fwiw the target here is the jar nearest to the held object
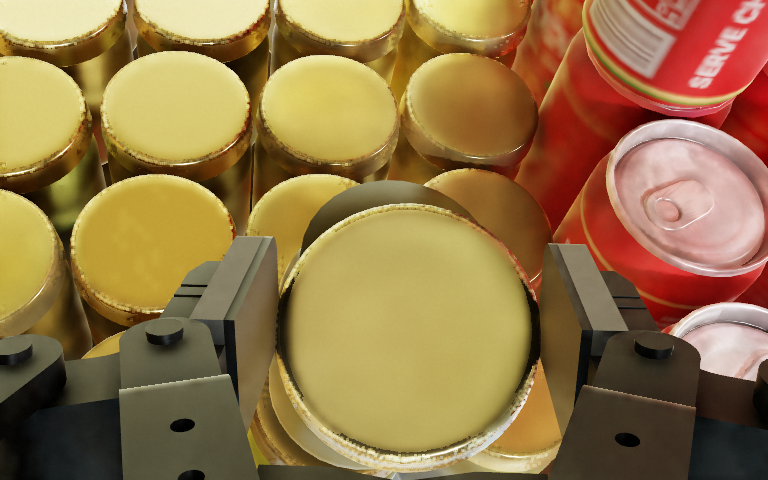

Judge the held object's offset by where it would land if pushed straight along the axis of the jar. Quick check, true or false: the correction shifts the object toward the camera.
False
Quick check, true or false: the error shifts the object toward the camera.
True
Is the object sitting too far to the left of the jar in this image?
No
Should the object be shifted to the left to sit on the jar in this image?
Yes
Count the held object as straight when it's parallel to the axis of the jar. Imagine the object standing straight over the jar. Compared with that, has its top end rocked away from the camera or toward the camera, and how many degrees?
Toward the camera, 14 degrees.
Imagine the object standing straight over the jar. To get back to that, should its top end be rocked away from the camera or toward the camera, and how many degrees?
Away from the camera, 14 degrees.
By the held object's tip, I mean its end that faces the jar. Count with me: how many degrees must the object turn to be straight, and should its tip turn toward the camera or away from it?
14 degrees, toward the camera.
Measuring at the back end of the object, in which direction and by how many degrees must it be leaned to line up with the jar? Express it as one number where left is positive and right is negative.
-6°
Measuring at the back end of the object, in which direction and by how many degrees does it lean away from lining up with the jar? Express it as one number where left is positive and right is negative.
+6°
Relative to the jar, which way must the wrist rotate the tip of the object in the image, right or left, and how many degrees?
Left, 6 degrees
